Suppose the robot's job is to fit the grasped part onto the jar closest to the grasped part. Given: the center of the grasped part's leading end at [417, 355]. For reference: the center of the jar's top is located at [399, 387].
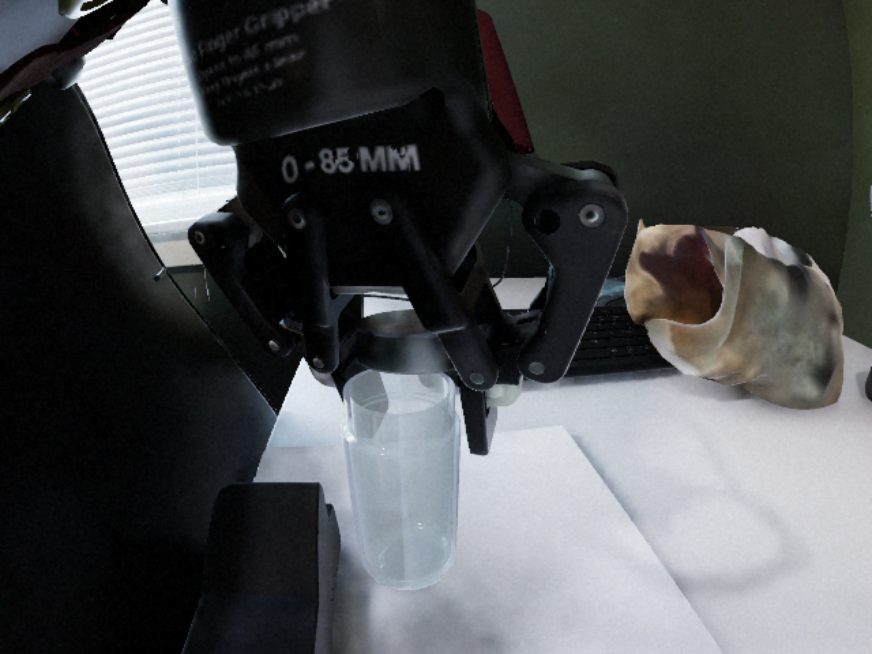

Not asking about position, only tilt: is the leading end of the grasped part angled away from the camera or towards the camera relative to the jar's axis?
towards

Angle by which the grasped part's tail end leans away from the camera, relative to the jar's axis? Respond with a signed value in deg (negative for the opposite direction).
8

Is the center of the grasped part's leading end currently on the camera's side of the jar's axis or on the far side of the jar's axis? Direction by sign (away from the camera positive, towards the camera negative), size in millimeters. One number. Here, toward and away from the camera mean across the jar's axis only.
16

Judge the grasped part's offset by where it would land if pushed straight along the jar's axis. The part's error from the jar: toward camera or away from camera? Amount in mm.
Away from camera, 16 mm.
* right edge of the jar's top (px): [455, 385]
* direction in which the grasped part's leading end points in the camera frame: [0.02, 0.98, 0.22]
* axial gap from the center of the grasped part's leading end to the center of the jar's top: 5 mm
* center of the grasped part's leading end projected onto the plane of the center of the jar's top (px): [417, 366]
